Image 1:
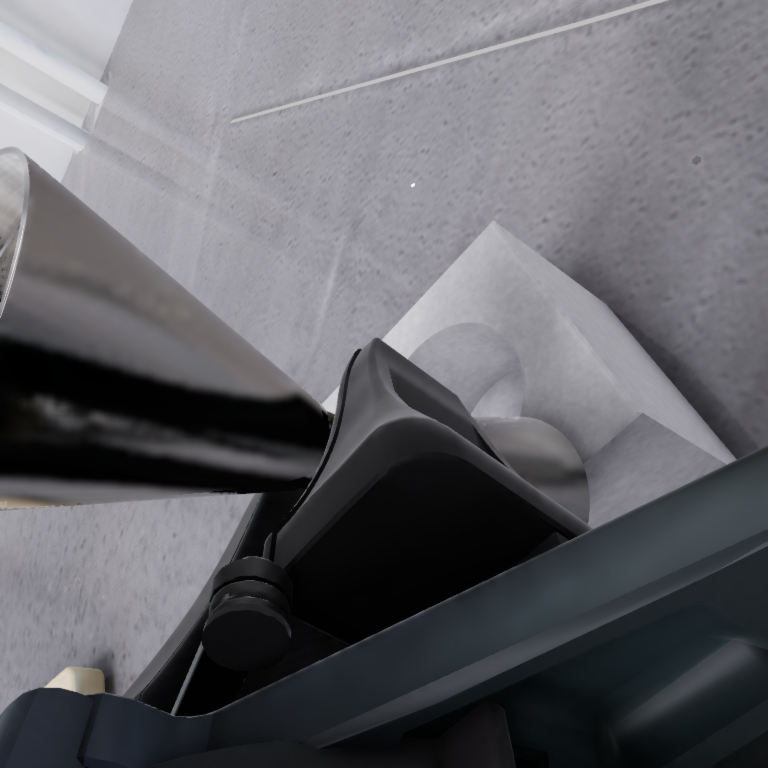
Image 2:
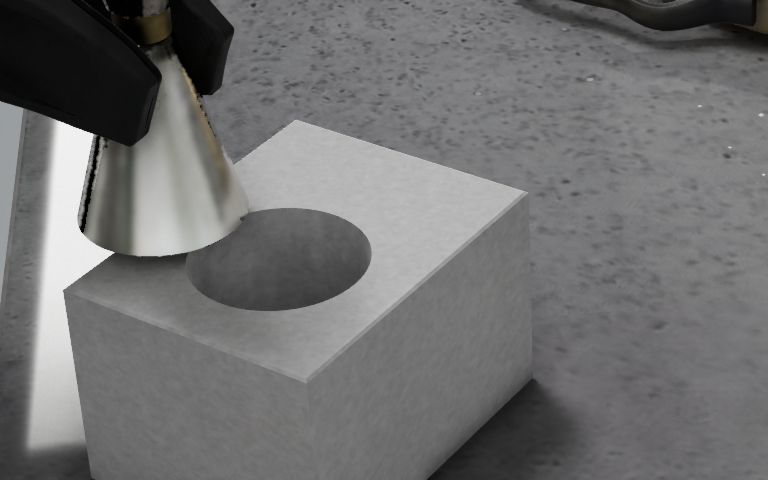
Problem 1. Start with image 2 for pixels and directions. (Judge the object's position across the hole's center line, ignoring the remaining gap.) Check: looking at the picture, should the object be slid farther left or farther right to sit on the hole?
Farther right
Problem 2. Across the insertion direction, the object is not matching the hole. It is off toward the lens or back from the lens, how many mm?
Back from the lens, 22 mm.
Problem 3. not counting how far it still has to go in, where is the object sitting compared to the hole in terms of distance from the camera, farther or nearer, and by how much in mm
farther, 22 mm
